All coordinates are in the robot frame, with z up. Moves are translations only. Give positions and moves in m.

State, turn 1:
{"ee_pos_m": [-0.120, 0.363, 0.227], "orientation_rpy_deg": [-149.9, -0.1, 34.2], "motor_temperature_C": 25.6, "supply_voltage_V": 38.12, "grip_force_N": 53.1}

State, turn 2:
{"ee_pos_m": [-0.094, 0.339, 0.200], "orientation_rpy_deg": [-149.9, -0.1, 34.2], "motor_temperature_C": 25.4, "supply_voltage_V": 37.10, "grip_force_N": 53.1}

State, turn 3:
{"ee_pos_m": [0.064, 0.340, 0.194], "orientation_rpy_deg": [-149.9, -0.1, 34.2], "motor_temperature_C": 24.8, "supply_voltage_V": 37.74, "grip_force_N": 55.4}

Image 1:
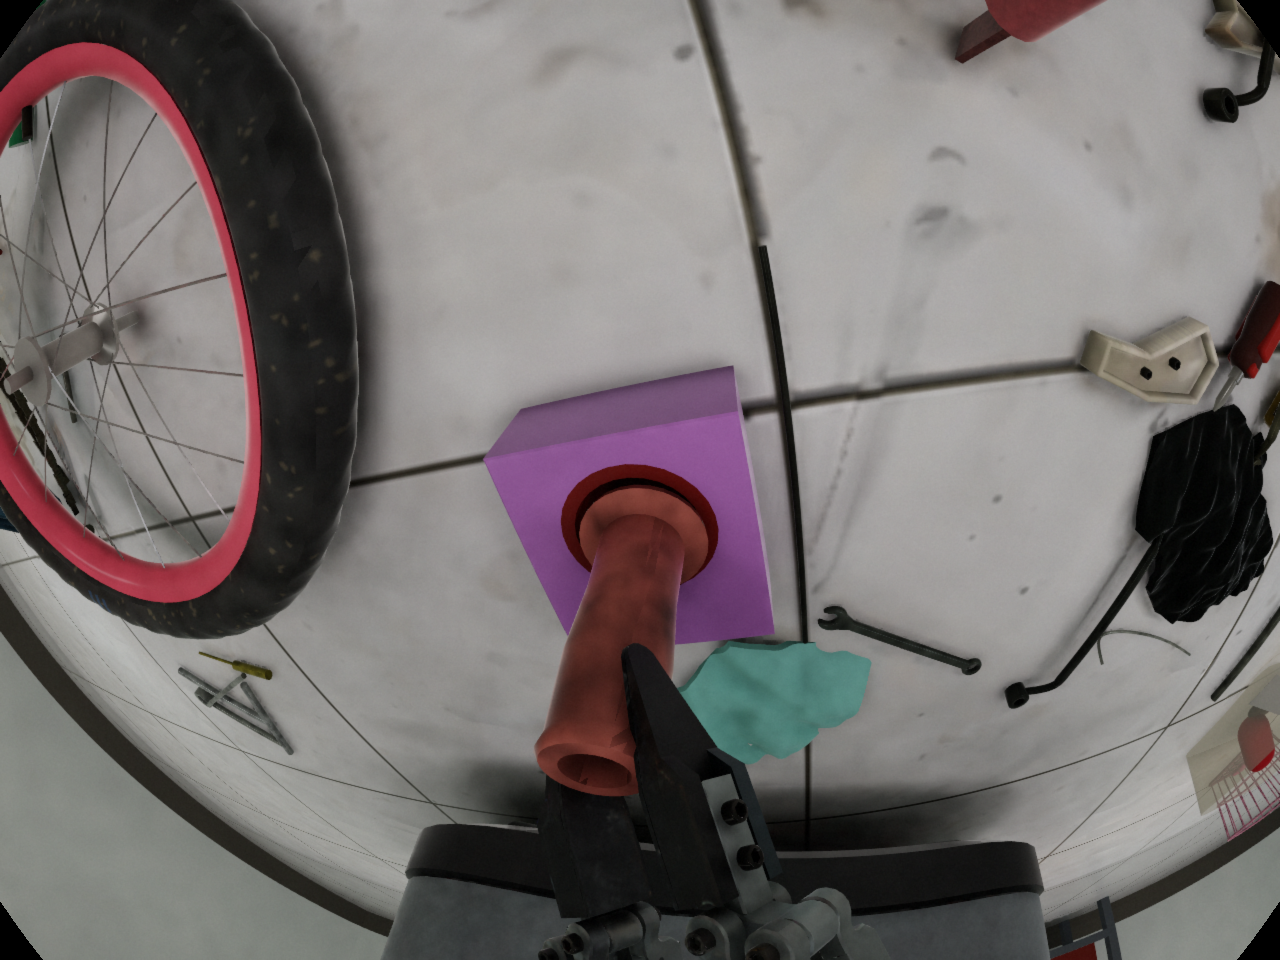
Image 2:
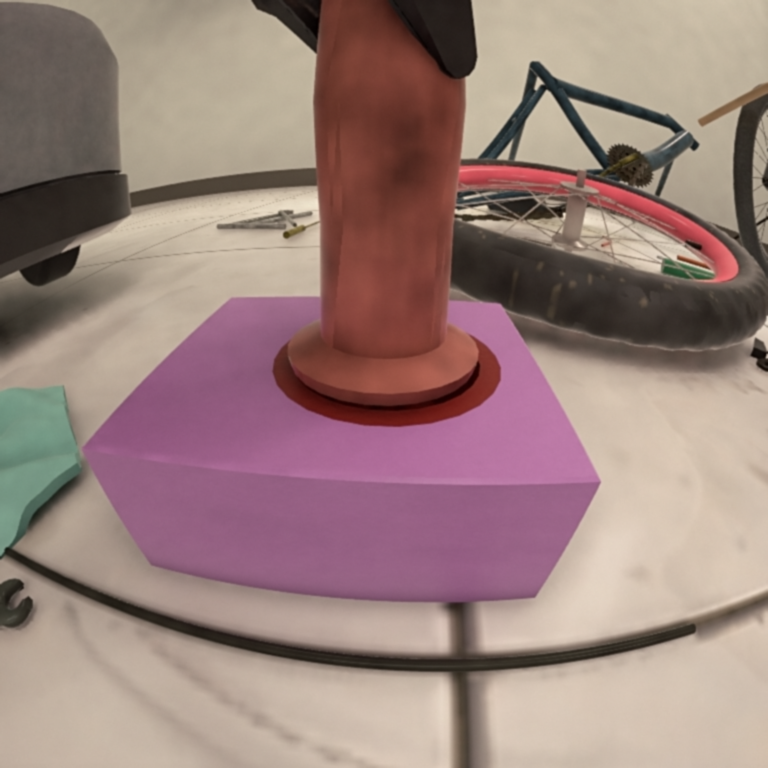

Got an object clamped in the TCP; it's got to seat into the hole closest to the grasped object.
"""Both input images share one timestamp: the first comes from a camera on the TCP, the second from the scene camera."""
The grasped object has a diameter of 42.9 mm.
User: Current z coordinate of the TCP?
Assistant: 0.194
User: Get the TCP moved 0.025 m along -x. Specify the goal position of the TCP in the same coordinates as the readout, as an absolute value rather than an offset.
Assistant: [0.039, 0.340, 0.194]
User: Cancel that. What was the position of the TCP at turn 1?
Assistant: [-0.120, 0.363, 0.227]
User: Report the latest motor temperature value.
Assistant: 24.8 C
